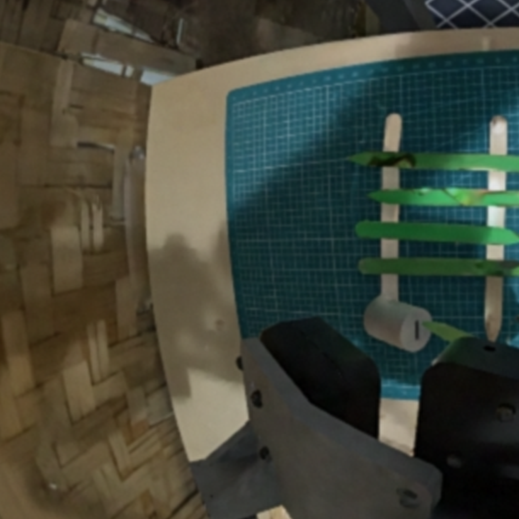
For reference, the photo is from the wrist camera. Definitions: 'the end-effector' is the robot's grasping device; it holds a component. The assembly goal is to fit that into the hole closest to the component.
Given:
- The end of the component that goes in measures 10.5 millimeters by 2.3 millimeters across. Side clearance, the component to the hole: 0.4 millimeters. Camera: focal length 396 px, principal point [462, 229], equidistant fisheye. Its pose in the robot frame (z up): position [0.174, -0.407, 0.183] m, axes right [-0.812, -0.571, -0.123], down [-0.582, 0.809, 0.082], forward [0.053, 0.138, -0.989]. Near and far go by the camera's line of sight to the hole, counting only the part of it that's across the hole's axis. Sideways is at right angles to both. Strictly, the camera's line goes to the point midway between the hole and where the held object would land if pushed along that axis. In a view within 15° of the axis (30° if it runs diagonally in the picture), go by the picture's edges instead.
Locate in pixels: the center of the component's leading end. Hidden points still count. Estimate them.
[422, 322]
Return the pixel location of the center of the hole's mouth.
[417, 330]
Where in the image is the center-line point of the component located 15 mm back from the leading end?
[445, 332]
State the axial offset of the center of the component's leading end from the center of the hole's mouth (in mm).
1.8 mm
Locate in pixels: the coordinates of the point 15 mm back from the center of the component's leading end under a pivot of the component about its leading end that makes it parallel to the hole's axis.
[443, 329]
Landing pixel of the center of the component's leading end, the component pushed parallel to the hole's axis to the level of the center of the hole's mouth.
[419, 321]
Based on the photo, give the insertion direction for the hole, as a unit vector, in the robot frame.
[0.71, 0.47, -0.53]
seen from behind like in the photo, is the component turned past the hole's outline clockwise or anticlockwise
anticlockwise
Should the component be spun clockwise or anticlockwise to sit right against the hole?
clockwise
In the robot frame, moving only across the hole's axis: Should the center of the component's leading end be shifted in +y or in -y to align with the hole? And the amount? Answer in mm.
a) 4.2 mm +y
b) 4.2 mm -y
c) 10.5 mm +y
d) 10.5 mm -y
a
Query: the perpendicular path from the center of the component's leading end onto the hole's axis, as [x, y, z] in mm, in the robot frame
[-1.4, 4.2, 1.8]
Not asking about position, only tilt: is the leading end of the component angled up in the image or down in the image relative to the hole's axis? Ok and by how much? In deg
Up, 4 degrees
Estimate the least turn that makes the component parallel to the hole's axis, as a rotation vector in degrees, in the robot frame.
[-1, 8, 7]
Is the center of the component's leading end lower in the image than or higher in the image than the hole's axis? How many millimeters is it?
Higher, 4.8 mm
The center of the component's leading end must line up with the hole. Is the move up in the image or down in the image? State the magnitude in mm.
Down, 4.8 mm
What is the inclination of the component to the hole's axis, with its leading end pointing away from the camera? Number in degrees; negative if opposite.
-10
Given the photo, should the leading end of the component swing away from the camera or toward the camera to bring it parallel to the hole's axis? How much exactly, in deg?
Away, 10 degrees
